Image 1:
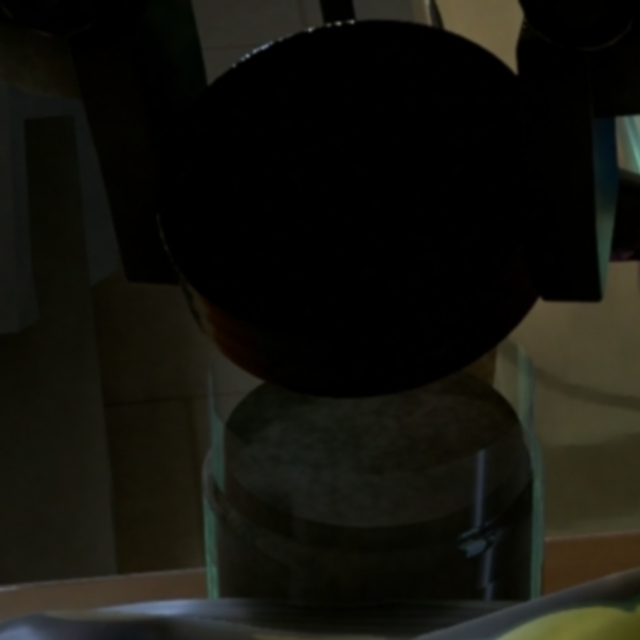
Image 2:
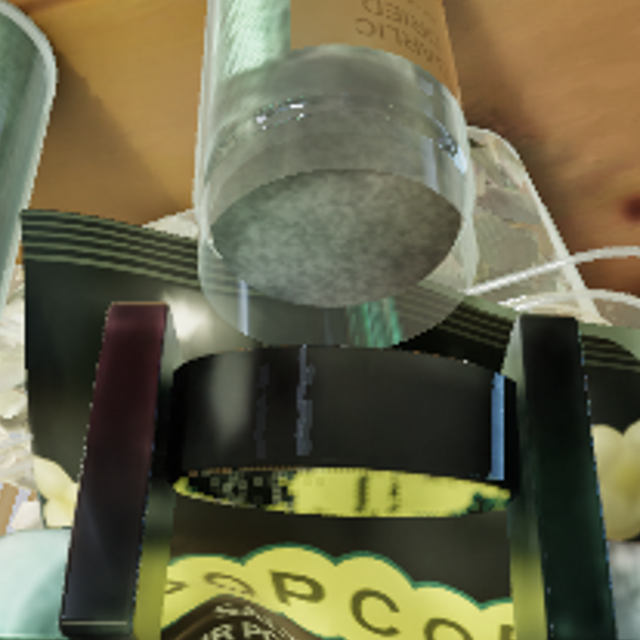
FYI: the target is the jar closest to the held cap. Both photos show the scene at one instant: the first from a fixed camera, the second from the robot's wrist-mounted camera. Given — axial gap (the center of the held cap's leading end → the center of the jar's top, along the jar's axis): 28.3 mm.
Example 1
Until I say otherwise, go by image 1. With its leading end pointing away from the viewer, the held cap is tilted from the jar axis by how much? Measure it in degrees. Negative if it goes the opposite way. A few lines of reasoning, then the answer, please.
If it were straight, the held cap would be seen about 59° from end-on
It's seen about 38° from end-on
Its back end leans 59 - 38 = 21° toward the viewer, so its leading end points away from the viewer
So: +21

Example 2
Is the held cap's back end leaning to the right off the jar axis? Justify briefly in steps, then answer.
Leading end at (369, 237)
10 mm back along its center line: (354, 184)
If it were straight, that would be at (368, 161)
The difference has a component of 14.3 px to the left
At about 8.9 px/mm, that's 14.3 / 8.9 = 1.6 mm
Its back end leans asin(1.6 / 10) = 9° that way, so its leading end points to the right
So: No
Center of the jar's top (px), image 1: (372, 436)
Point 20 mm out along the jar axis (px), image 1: (370, 296)
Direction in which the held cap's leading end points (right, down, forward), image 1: [0.13, 0.53, 0.84]
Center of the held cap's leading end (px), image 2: (346, 389)
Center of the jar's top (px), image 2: (336, 226)
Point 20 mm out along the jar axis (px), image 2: (342, 335)
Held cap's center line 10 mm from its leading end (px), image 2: (343, 470)
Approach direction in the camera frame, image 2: [-0.05, -0.67, 0.74]
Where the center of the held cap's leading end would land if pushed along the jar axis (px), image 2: (337, 228)
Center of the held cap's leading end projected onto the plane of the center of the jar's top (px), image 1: (373, 439)
